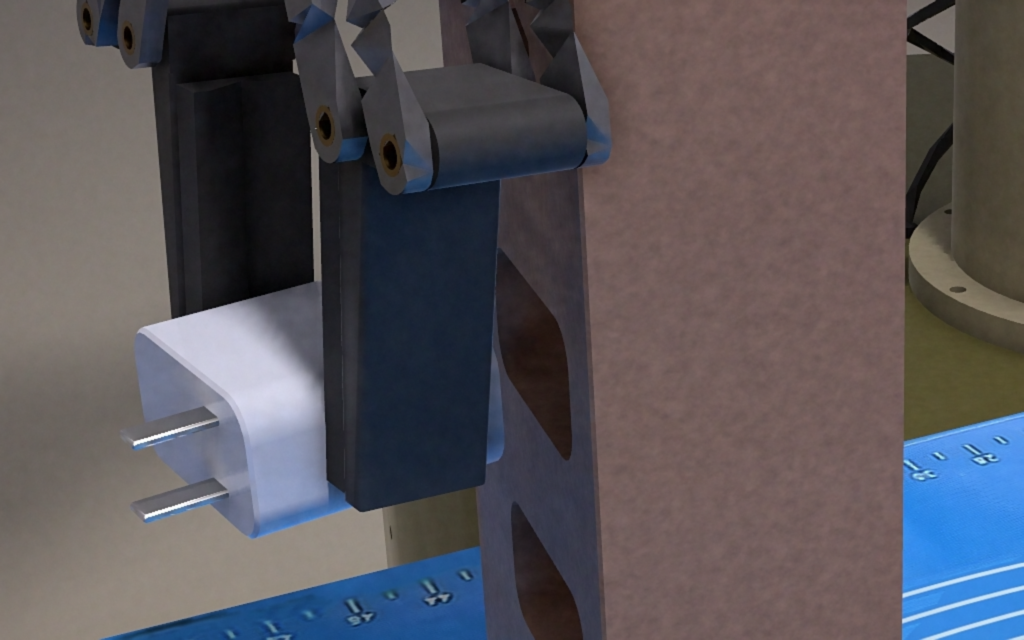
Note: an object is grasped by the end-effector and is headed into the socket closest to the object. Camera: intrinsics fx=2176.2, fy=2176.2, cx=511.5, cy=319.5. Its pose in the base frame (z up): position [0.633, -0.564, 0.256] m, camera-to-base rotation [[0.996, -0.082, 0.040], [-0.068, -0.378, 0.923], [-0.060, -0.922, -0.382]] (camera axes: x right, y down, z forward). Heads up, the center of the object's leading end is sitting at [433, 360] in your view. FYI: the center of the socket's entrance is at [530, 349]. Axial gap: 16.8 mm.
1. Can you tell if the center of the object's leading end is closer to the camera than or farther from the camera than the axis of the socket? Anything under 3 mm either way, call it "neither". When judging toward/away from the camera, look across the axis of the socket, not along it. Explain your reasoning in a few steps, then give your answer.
Leading end at [433, 360], socket at [530, 349]
Gap along the axis ≈ 16.8 mm
Pushed straight in, it lands at [527, 345]
Its miss has a component of 3.0 px farther from the camera
Scale that way ≈ 1.27 px/mm
Offset = 3.0 / 1.27 = 2.4 mm
=> neither
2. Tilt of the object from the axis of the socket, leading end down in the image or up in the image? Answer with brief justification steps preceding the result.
Leading end at [433, 360]
50 mm back along its center line: [164, 438]
If it were straight, that would be at [144, 406]
The difference has a component of 34.3 px down in the image
At about 6.05 px/mm, that's 34.3 / 6.05 = 5.7 mm
Its tail end leans asin(5.7 / 50) = 7° that way, so its leading end points up in the image
=> up
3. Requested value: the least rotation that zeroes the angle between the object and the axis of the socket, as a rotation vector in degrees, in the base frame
[0, 0, -16]
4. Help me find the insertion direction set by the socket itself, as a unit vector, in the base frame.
[0.98, 0.19, 0.00]
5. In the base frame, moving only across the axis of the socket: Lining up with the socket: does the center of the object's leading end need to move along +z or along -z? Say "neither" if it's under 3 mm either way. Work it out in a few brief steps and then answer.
Move down in the image ≈ 0.9 mm, along [0.08, -0.40, -0.91]
Move farther from the camera ≈ -2.4 mm, along [-0.17, 0.90, -0.40]
z: 0.9 × -0.91 + -2.4 × -0.4 = 0.1 mm
=> neither
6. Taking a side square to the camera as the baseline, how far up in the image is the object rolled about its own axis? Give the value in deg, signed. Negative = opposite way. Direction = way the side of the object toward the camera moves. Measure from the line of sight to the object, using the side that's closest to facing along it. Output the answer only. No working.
-25
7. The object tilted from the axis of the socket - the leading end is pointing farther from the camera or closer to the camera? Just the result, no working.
farther
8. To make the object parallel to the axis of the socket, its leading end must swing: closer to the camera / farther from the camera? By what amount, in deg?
closer, 14°
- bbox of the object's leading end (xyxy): [367, 267, 505, 458]
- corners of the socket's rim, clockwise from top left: [491, 235], [566, 331], [574, 474], [500, 365]
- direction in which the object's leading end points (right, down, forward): [0.86, -0.25, 0.45]
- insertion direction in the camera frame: [0.96, -0.15, 0.21]
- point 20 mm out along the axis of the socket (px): [418, 368]
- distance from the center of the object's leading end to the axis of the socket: 2.5 mm
